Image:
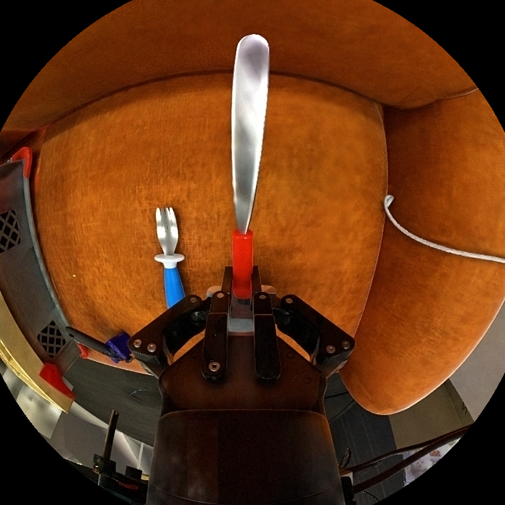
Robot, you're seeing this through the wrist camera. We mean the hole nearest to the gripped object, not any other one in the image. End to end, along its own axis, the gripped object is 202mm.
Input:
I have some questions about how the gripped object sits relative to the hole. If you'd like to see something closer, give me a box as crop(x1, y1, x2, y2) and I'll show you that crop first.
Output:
crop(200, 220, 300, 320)
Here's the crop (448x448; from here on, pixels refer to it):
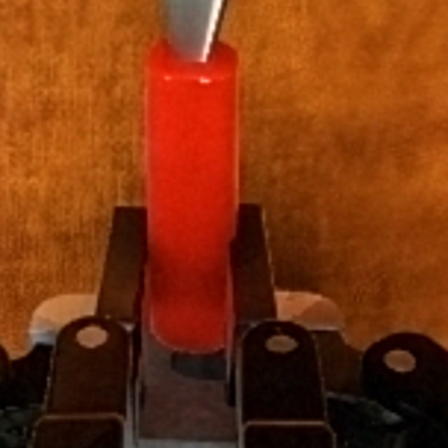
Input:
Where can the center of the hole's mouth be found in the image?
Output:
(213,363)
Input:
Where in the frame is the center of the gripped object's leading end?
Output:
(192,342)
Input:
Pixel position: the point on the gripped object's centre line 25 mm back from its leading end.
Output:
(192,274)
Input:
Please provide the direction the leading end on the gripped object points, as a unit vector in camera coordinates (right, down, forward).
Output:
[-0.04, 0.72, 0.69]
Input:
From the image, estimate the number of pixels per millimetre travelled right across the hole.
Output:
4.6
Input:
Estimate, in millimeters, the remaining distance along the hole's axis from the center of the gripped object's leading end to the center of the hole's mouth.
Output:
2.3 mm
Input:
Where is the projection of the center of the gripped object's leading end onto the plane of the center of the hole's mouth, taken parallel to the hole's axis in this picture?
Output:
(192,350)
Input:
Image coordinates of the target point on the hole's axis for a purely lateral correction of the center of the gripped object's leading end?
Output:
(213,354)
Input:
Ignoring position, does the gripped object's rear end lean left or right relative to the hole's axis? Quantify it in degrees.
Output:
Right, 1°
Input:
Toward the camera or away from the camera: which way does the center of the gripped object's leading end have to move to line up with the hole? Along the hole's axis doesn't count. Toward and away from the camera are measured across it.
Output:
Toward
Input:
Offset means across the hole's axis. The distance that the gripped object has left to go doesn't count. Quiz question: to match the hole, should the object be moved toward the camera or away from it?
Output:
Toward it
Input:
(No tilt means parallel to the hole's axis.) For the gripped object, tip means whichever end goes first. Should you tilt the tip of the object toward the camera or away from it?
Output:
toward
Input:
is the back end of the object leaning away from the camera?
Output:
no
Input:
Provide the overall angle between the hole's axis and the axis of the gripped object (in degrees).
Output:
19°
